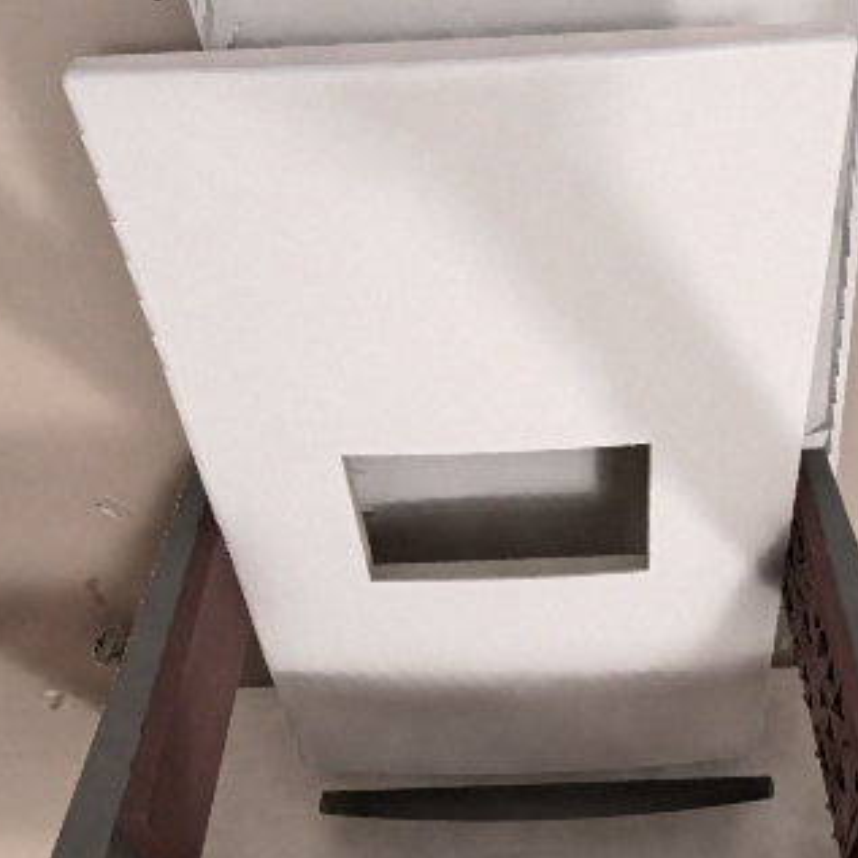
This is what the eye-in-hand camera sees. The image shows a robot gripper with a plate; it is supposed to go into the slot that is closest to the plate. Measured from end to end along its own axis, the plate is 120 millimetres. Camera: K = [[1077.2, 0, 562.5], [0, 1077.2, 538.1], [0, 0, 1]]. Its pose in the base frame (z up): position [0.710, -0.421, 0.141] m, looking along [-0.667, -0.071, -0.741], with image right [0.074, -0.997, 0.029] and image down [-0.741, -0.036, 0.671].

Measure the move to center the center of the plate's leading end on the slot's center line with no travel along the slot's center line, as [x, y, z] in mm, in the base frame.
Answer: [0.3, -2.2, 3.5]
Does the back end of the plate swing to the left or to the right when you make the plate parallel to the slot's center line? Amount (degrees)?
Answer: 0°
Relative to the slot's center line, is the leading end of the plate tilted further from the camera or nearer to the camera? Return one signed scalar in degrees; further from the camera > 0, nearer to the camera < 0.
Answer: 1
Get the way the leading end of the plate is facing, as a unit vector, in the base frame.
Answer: [-0.99, -0.12, -0.02]
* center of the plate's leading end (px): (530, 760)
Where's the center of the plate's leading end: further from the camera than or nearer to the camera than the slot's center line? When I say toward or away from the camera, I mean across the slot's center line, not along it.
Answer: further
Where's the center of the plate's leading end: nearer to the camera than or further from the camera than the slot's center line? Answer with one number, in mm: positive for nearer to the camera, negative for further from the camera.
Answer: -3.7
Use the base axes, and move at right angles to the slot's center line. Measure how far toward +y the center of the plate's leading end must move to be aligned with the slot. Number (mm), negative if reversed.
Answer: -2.2
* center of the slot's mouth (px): (545, 801)
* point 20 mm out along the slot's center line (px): (539, 731)
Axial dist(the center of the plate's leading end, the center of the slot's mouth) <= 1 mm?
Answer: no
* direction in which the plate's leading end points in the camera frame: [0.04, 0.73, 0.68]
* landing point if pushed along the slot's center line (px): (533, 785)
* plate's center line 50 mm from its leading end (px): (509, 555)
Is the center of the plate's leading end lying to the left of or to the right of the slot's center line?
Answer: left
